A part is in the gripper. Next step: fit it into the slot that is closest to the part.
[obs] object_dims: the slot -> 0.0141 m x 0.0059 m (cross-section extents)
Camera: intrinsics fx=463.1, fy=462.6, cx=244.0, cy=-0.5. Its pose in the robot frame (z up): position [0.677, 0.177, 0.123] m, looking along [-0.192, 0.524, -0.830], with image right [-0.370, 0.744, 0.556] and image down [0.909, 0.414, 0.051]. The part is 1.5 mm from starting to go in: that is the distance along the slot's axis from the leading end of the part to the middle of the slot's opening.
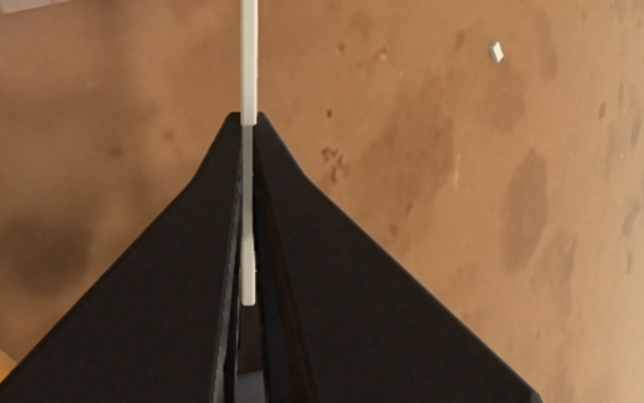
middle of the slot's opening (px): [228, 326]
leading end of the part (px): [247, 286]
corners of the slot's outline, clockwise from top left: [217, 303], [240, 298], [240, 351], [215, 357]
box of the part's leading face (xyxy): [241, 266, 255, 306]
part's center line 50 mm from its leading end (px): [248, 119]
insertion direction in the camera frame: [0.25, 0.94, 0.22]
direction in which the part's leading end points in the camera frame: [0.00, 0.95, 0.31]
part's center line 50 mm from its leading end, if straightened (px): [195, 116]
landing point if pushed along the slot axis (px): [249, 290]
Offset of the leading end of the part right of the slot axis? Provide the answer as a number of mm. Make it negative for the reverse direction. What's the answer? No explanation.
7.6
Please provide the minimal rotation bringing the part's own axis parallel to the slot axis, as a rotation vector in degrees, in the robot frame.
[8, -9, 9]
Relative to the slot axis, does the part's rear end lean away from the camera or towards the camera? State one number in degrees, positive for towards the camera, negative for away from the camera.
9
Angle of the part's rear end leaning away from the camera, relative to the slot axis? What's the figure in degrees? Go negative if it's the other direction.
-9
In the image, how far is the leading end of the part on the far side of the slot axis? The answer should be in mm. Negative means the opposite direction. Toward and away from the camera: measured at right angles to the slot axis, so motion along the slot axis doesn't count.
7.2
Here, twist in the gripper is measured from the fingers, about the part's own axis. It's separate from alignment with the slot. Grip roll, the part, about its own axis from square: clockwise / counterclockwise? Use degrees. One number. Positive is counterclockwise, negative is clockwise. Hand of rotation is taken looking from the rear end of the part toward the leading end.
0
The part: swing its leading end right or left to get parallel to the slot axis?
right
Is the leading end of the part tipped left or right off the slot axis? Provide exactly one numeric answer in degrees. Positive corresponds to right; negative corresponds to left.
-13
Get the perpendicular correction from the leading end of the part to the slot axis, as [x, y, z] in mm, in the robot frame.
[6.6, -6.9, 4.3]
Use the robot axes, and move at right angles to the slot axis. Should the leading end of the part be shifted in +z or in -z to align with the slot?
+z
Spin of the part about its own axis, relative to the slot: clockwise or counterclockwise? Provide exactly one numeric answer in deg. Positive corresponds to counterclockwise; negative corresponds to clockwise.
-1
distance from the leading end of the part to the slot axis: 10.5 mm
